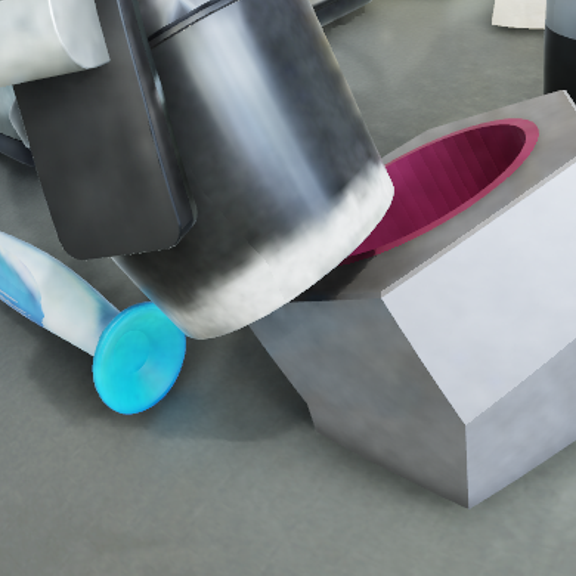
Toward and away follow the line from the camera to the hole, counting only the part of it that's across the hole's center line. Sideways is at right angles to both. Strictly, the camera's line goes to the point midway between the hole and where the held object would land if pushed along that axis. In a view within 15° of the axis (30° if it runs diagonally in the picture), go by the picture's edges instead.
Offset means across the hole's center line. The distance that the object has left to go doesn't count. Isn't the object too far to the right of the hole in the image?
No

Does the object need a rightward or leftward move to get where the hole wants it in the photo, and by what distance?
Rightward, 30.4 mm

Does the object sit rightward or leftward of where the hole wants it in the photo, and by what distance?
Leftward, 30.4 mm

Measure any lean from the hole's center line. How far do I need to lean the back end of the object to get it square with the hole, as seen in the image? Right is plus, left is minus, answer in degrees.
3°

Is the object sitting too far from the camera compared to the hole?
No

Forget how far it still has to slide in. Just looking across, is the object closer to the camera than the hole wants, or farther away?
closer
